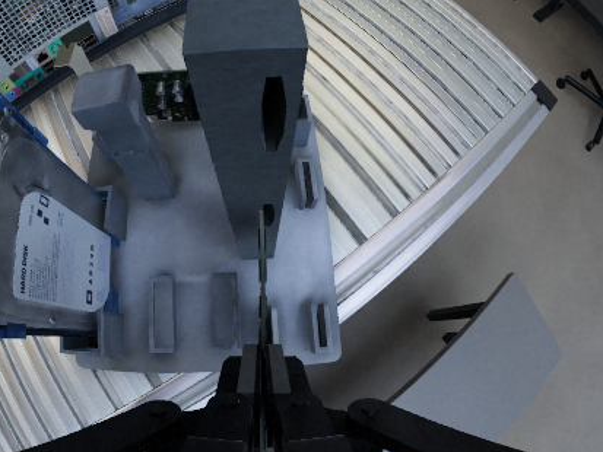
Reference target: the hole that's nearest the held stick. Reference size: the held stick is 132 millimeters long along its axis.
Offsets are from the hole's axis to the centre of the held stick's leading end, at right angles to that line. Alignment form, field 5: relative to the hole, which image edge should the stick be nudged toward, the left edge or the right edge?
Right edge

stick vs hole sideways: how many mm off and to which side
3 mm, left

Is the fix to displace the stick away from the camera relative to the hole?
Yes

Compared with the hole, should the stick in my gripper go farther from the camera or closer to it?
It should go farther from the camera.

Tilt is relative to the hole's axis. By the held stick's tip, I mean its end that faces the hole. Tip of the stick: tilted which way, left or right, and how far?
3° to the right

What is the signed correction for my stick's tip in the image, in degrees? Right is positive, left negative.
-3°

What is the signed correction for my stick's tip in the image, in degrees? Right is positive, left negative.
-3°
